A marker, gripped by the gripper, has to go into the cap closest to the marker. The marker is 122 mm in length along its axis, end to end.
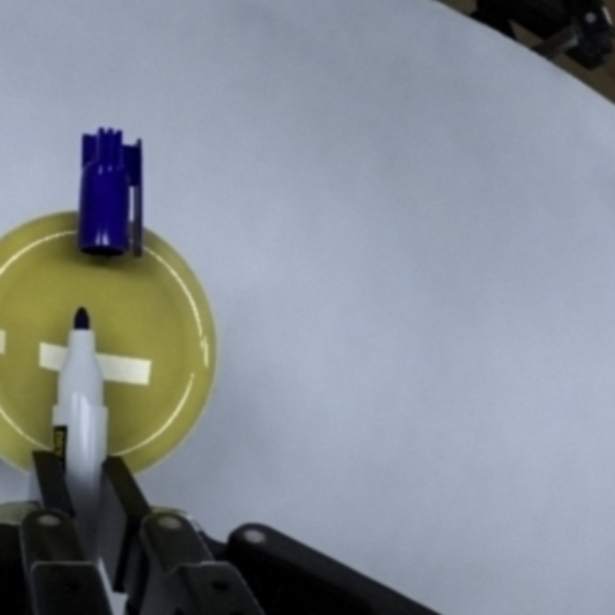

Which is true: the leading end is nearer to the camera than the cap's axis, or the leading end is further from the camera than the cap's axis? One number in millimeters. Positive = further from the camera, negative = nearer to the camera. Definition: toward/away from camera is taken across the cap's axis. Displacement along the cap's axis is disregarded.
-6.8

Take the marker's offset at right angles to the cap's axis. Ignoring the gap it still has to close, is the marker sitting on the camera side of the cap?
Yes

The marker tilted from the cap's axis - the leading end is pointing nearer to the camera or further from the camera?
Further

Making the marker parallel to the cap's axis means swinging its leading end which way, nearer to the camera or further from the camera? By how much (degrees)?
Nearer, 6.1°

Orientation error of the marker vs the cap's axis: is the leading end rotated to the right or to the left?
Left

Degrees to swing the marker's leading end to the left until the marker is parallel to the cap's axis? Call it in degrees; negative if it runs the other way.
-3.4

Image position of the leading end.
(81, 306)

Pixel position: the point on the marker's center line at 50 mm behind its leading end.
(77, 484)

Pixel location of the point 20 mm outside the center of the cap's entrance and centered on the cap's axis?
(98, 317)

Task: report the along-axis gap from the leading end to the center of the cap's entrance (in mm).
18.1 mm

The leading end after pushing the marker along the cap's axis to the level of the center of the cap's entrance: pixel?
(85, 244)
